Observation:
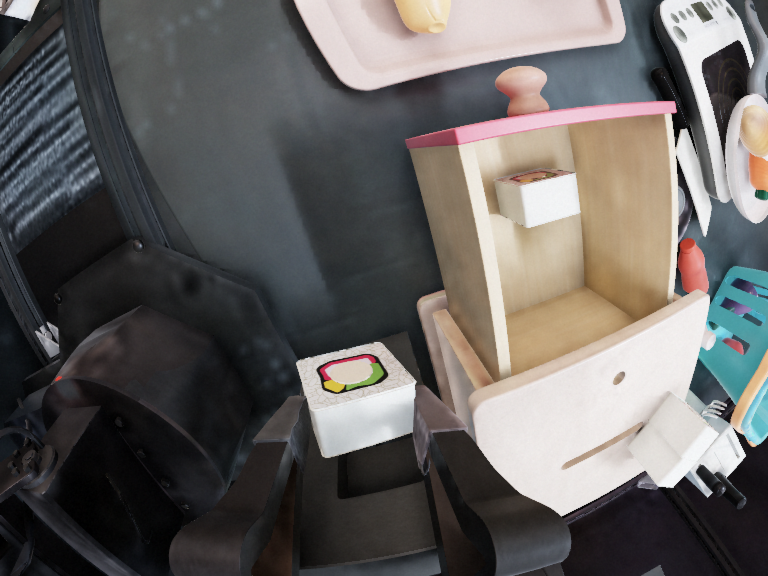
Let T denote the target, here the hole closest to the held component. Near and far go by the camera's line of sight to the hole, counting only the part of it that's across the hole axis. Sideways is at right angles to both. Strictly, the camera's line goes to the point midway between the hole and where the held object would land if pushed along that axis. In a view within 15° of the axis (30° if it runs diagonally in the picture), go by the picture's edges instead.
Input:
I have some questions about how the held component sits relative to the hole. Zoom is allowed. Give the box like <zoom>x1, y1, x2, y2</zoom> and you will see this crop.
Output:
<zoom>250, 340, 440, 530</zoom>
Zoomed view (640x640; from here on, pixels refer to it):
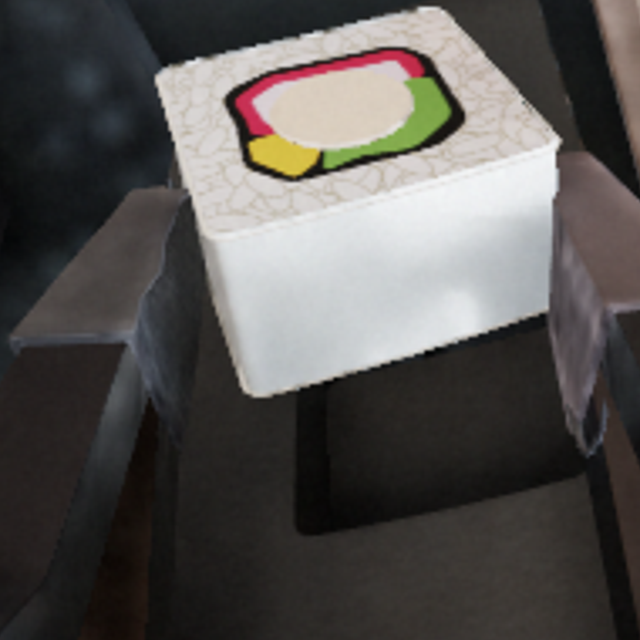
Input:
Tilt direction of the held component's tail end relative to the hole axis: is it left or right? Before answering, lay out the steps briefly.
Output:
Leading end at (363, 260)
20 mm back along its center line: (343, 120)
If it were straight, that would be at (305, 136)
The difference has a component of 40.6 px right
At about 9.07 px/mm, that's 40.6 / 9.07 = 4.5 mm
Its tail end leans asin(4.5 / 20) = 13° that way, so its leading end points left
Answer: right
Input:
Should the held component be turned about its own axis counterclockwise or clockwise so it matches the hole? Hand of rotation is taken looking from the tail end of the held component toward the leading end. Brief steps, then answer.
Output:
Across its leading end, its midline runs from (211, 300) to (507, 218)
Matched to the hole, that would run from (209, 271) to (520, 244)
So it's rolled about 17° counterclockwise
Answer: clockwise
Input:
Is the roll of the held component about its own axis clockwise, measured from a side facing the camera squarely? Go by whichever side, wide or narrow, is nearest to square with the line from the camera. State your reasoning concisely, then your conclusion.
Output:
Across its leading end, its midline runs from (211, 300) to (507, 218)
Square to the camera, that would run from (208, 279) to (518, 236)
So it's rolled about 12° counterclockwise
Answer: no
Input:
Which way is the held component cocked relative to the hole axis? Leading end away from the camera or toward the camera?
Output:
toward
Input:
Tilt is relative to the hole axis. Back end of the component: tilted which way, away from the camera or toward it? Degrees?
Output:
Away from the camera, 2°
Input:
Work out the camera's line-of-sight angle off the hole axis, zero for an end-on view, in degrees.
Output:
41°
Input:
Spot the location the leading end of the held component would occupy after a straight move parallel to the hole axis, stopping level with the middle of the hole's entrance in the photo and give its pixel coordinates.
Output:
(430, 395)
